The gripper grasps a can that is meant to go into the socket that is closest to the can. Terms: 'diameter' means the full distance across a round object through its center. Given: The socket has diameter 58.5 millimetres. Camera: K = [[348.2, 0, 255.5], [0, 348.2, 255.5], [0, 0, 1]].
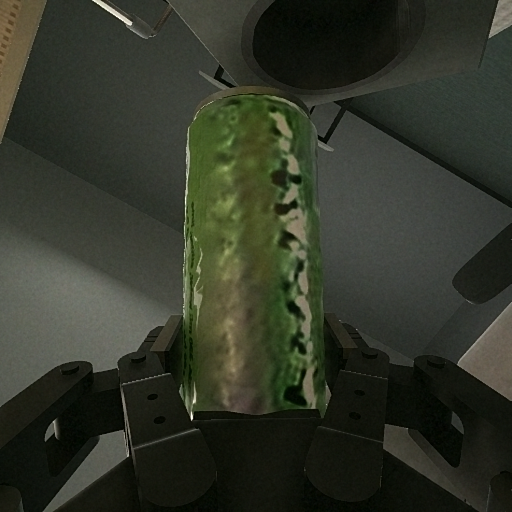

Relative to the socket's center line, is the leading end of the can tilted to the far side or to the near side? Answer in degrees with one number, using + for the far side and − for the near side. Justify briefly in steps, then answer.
If it were straight, the can would be seen about 62° from end-on
It's seen about 61° from end-on
Its tail end leans 62 - 61 = 1° to the near side, so its leading end points to the far side
Final answer: 1
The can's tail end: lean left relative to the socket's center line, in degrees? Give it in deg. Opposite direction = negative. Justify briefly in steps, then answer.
Leading end at (252, 121)
50 mm back along its center line: (252, 230)
If it were straight, that would be at (251, 231)
The difference has a component of 1.9 px right
At about 2.32 px/mm, that's 1.9 / 2.32 = 0.8 mm
Its tail end leans asin(0.8 / 50) = 1° that way, so its leading end points left
Final answer: -1
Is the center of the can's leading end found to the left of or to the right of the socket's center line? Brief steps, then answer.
Leading end at (252, 121), socket at (328, 44)
Gap along the axis ≈ 18.1 mm
Pushed straight in, it lands at (252, 84)
Its miss has a component of 75.4 px left
Scale that way ≈ 2.4 px/mm
Offset = 75.4 / 2.4 = 31.4 mm
Final answer: left
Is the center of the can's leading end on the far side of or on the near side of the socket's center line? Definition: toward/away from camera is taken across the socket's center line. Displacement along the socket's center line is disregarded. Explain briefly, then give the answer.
Leading end at (252, 121), socket at (328, 44)
Gap along the axis ≈ 18.1 mm
Pushed straight in, it lands at (252, 84)
Its miss has a component of 35.2 px to the far side
Scale that way ≈ 1.58 px/mm
Offset = 35.2 / 1.58 = 22.3 mm
Final answer: far side
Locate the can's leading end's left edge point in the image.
(195, 124)
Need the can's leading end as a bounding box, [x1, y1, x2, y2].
[193, 85, 310, 147]
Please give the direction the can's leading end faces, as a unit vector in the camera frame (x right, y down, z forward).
[-0.01, -0.99, 0.14]
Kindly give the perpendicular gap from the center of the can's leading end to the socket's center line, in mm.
38.5 mm
